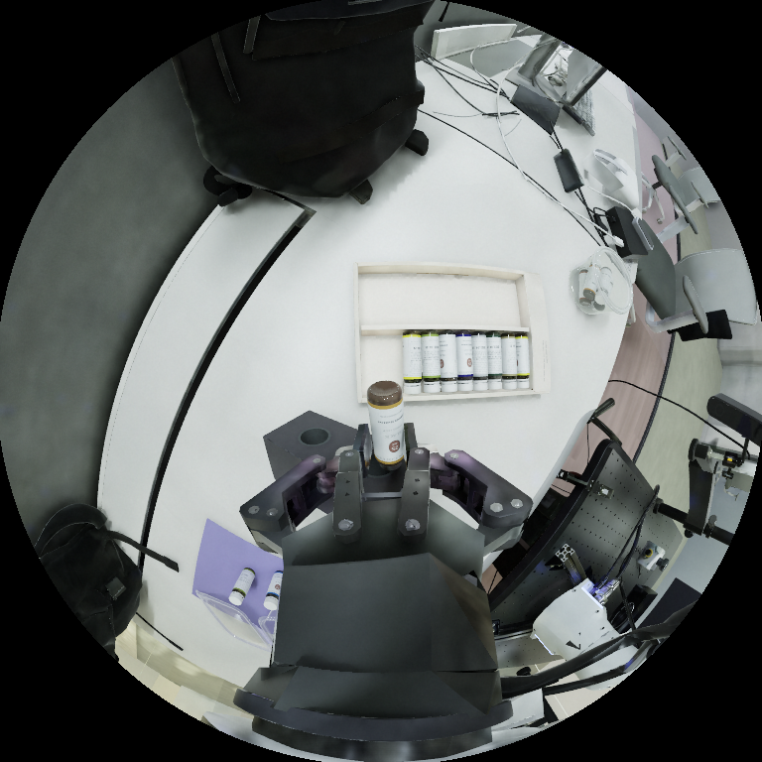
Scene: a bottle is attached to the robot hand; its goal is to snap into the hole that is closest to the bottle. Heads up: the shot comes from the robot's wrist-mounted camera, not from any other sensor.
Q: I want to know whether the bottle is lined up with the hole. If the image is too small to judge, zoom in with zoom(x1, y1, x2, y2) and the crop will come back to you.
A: zoom(310, 340, 480, 510)
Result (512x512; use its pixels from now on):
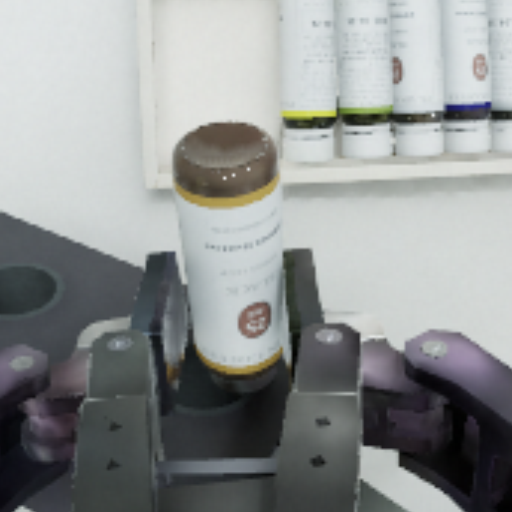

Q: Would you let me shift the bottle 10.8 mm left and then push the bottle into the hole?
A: Not yet. Tilt the bottle's tail end 5 deg right and 8 deg to the far side, pivoting on its leading end. Then make that move, and guide it straight in.
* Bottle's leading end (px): x=242, y=368
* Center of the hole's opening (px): x=203, y=375
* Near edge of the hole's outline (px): x=201, y=409
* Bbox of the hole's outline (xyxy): [153, 344, 252, 408]
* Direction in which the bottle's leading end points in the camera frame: [0.08, 0.85, 0.51]
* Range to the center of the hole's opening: 22.0 cm
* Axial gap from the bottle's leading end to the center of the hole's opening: 2.2 mm
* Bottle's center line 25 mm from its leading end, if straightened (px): x=246, y=293
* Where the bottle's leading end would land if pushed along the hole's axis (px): x=242, y=374
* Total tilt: 10 deg
